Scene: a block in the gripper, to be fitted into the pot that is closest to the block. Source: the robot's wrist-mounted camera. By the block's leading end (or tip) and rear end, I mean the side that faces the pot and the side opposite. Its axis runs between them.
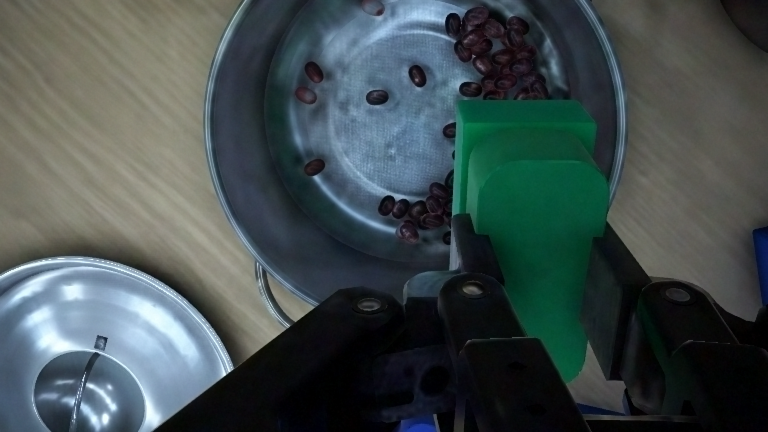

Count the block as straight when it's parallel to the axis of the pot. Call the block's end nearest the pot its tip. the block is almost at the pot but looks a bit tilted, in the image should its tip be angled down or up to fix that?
its tip should be angled down.
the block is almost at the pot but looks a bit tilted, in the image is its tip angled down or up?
its tip is angled up.
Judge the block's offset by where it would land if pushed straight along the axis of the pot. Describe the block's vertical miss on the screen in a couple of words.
Too far down
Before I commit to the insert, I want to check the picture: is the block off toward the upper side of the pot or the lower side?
It's off toward the lower side in the picture.
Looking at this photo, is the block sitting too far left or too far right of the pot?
It's sitting too far right.
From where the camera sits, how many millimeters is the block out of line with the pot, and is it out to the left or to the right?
27 mm, to the right
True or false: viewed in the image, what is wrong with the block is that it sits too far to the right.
True
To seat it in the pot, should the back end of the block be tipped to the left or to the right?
left
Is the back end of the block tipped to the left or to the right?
right
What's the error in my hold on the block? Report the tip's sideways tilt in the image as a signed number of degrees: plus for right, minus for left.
-2.9°
